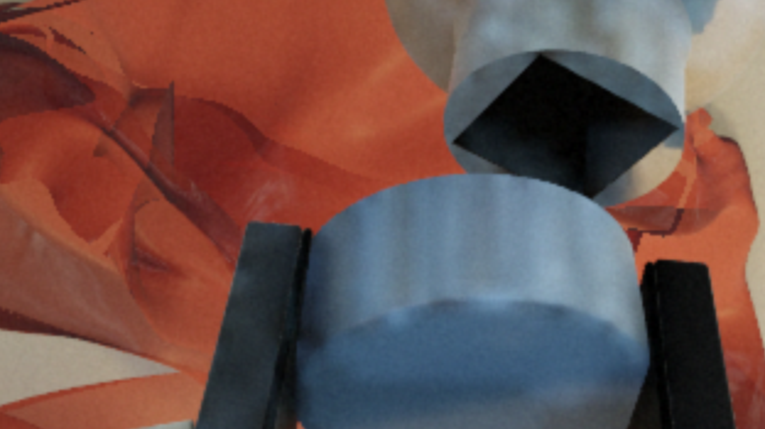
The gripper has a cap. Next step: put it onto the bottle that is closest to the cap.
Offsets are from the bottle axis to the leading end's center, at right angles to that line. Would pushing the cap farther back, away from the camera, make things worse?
Yes
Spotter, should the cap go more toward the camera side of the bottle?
Yes
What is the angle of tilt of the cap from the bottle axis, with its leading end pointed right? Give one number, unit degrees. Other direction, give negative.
-9.7
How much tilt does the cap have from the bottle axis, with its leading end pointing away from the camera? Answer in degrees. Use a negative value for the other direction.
0.8
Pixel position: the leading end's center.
(467, 280)
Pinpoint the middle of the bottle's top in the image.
(562, 135)
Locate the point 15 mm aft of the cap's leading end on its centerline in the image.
(473, 395)
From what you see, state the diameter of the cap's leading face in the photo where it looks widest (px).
336 px
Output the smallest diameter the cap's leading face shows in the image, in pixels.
193 px
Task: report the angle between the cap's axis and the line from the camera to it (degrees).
55.6°
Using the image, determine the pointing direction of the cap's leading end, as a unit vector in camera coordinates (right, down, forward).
[-0.06, -0.71, 0.70]
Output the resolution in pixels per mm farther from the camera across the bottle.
5.1
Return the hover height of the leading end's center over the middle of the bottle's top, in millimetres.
22 mm
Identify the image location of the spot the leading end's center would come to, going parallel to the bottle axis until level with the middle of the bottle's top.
(488, 141)
